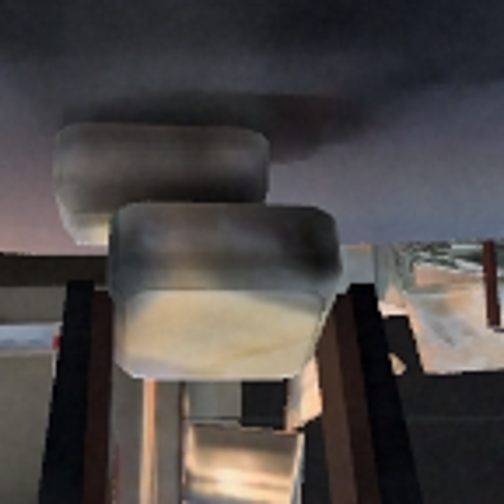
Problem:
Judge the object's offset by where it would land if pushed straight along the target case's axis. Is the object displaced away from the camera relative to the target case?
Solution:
No

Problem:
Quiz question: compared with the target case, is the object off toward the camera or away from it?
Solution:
Toward it

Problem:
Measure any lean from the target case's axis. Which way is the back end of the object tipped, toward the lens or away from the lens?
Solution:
Toward the lens

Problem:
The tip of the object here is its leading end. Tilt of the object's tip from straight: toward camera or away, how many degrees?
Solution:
Away, 22°

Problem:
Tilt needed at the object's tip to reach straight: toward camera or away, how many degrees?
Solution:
Toward, 22°

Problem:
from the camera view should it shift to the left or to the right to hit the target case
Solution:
to the left
